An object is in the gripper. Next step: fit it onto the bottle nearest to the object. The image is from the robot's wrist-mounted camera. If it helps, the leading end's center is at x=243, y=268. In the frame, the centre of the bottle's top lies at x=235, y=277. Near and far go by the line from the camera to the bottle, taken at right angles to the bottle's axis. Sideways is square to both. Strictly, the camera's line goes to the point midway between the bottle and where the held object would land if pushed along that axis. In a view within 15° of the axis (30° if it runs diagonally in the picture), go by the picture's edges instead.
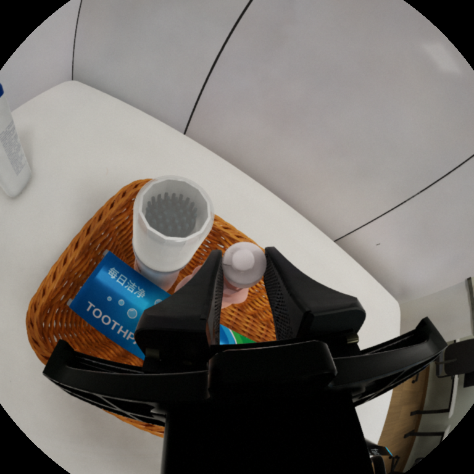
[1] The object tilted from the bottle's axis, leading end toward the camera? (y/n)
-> No
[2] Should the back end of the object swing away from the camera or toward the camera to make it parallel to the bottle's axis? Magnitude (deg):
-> Away, 24 degrees
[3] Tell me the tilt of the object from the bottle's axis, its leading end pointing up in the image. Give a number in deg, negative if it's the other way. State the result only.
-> -13
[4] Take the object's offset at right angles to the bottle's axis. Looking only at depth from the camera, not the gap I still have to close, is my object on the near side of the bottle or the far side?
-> It's on the far side.
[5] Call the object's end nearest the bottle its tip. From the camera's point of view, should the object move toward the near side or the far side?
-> Toward the near side.
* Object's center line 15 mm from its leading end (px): x=244, y=261
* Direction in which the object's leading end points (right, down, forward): [0.01, 0.42, 0.91]
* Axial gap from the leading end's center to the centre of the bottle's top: 11.4 mm
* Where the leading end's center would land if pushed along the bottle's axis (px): x=235, y=273
